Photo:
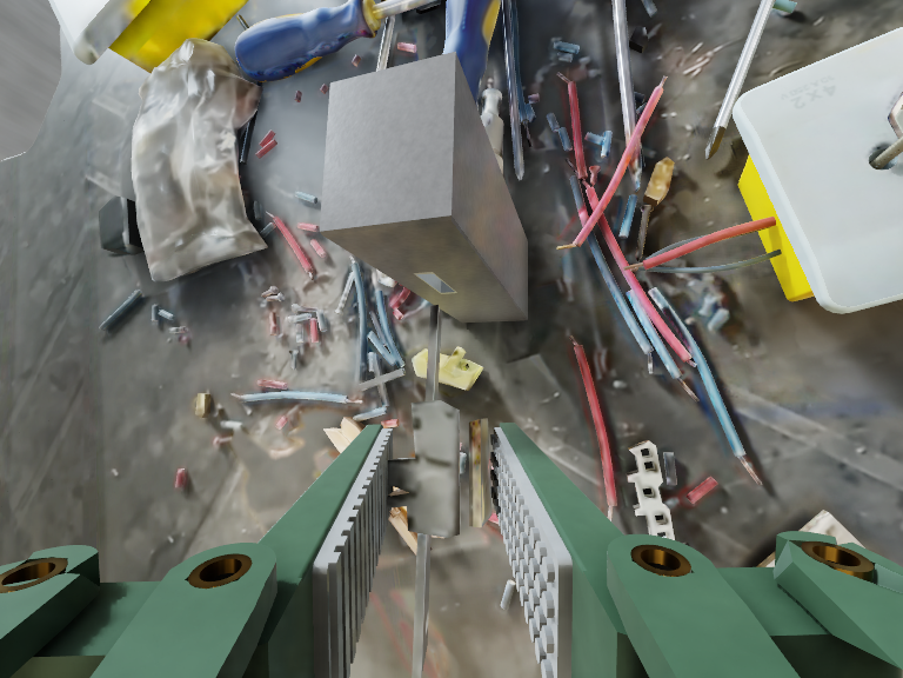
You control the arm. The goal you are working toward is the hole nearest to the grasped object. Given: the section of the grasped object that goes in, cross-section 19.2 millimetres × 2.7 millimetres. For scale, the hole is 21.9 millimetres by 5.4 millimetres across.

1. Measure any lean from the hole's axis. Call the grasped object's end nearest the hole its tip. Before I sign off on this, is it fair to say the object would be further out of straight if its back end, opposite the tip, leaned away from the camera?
No
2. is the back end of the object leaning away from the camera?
no
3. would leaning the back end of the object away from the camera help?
yes
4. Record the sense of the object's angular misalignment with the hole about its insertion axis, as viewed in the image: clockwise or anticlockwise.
clockwise
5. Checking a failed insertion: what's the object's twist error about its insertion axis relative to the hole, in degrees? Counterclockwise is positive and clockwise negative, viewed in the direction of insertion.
-16°
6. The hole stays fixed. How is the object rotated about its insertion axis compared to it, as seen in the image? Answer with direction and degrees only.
clockwise 16 degrees
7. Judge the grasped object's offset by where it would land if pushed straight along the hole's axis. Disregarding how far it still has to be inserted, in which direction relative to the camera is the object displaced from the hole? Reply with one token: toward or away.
away
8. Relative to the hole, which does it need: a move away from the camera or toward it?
toward
